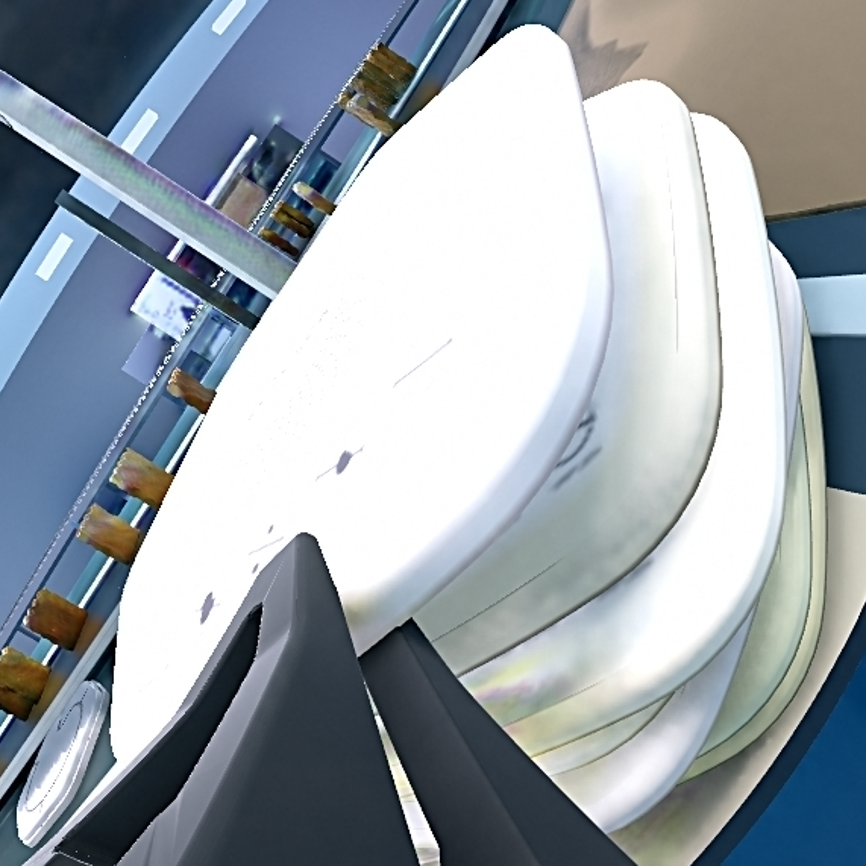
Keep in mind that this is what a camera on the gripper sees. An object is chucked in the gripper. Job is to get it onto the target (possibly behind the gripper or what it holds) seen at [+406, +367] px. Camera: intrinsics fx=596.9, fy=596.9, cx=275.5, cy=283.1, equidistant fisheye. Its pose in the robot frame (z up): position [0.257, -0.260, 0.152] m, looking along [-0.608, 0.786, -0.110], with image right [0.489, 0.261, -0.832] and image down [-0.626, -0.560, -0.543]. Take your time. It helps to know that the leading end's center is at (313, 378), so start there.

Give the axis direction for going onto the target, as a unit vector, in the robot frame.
[0.00, 0.00, -1.00]
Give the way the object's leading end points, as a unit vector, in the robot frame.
[0.02, 0.01, -1.00]
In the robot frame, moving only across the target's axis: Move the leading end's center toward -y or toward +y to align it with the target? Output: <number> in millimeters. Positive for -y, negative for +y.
-22.3
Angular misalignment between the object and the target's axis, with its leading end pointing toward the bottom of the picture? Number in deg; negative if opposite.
-1
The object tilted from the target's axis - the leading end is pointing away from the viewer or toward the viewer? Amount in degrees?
0°
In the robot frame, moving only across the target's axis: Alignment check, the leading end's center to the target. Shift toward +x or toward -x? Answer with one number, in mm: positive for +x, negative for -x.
7.8
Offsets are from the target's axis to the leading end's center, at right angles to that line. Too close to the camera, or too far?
Too close.
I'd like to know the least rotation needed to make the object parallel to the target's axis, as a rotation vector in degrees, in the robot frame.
[-1, 1, 0]
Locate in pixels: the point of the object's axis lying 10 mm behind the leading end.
(288, 363)
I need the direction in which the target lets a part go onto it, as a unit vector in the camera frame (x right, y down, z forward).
[0.83, 0.54, 0.11]
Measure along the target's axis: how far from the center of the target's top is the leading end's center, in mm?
30.3 mm
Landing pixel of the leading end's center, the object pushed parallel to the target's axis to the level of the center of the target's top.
(385, 422)
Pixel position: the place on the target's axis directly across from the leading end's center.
(339, 323)
